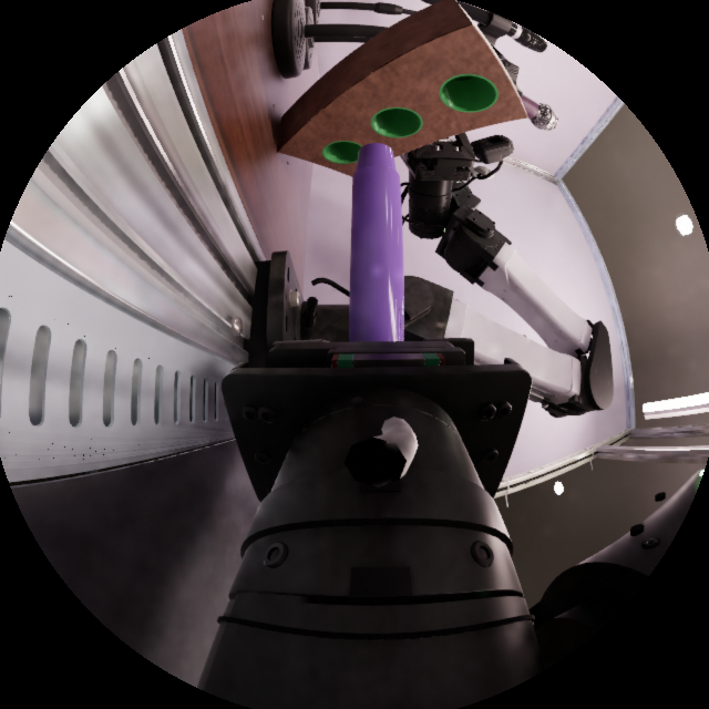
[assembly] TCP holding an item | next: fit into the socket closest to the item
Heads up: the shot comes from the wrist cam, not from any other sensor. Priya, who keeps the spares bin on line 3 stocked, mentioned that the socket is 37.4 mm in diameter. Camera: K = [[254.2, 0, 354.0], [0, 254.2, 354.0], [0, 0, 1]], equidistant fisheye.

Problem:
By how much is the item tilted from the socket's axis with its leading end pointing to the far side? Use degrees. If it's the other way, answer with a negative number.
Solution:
1
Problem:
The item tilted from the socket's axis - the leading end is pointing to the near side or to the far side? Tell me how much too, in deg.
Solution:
far side, 1 degree
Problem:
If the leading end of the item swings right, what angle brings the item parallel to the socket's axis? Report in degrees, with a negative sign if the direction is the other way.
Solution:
-1
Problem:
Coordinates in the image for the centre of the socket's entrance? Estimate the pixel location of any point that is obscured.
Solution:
(396, 123)
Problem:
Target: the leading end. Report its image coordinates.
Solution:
(375, 151)
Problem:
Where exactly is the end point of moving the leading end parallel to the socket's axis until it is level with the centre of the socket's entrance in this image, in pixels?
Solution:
(373, 116)
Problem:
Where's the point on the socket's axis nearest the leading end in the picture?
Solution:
(400, 158)
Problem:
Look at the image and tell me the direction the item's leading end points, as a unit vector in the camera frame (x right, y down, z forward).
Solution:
[0.01, -0.99, -0.16]
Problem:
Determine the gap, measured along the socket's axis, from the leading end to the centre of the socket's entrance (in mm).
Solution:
38 mm
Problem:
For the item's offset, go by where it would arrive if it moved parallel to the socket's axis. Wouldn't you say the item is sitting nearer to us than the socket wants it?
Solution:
Yes
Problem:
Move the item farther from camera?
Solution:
Yes
